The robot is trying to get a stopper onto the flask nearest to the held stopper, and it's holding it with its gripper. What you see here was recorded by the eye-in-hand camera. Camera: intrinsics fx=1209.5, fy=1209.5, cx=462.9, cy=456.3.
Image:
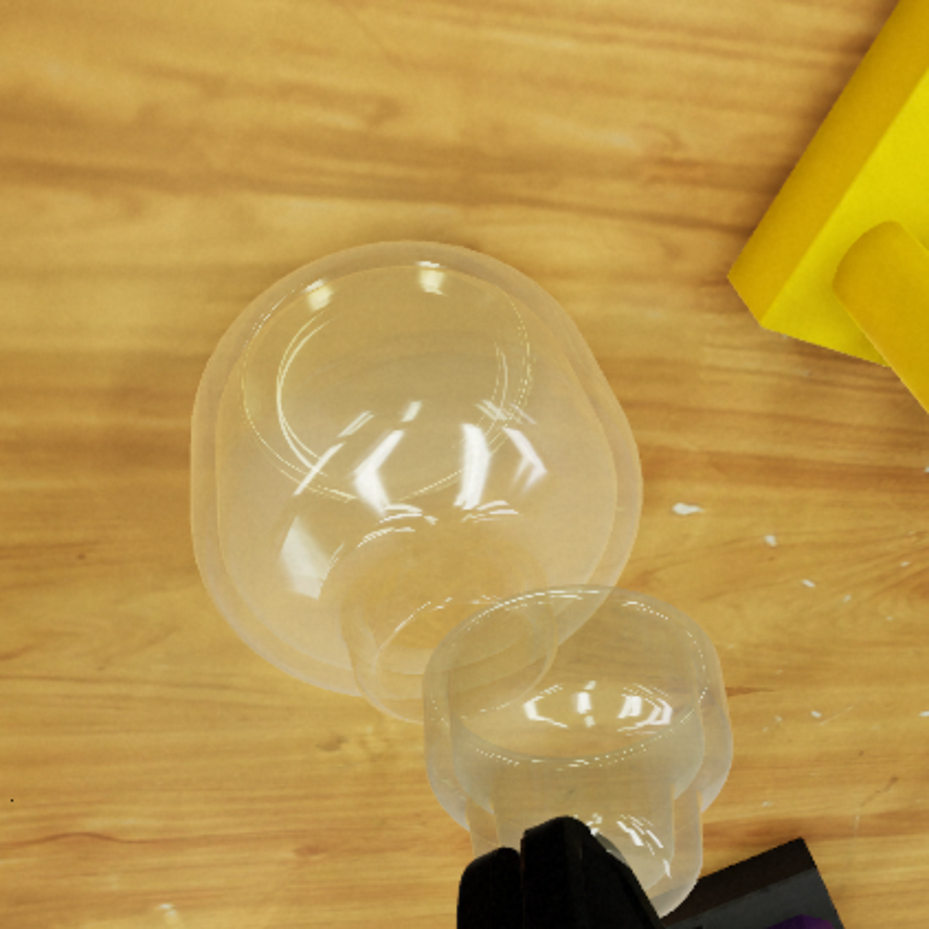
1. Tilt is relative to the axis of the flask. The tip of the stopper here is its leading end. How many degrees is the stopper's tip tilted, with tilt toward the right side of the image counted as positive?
11°

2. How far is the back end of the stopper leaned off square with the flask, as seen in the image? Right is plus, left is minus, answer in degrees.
-11°

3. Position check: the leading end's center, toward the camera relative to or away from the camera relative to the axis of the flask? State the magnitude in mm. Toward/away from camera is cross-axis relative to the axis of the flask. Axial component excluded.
toward, 9.2 mm

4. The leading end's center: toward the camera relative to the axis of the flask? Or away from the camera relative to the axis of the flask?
toward

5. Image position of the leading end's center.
x=570, y=680

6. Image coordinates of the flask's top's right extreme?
x=557, y=636

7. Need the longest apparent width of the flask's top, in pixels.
201 px

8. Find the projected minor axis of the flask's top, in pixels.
130 px

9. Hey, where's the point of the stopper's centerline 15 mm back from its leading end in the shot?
x=580, y=779

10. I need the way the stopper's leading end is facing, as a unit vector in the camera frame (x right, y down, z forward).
[-0.01, -0.66, 0.75]

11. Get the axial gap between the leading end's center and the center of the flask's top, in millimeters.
15.4 mm

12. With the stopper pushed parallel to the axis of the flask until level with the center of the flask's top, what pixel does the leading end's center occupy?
x=541, y=596
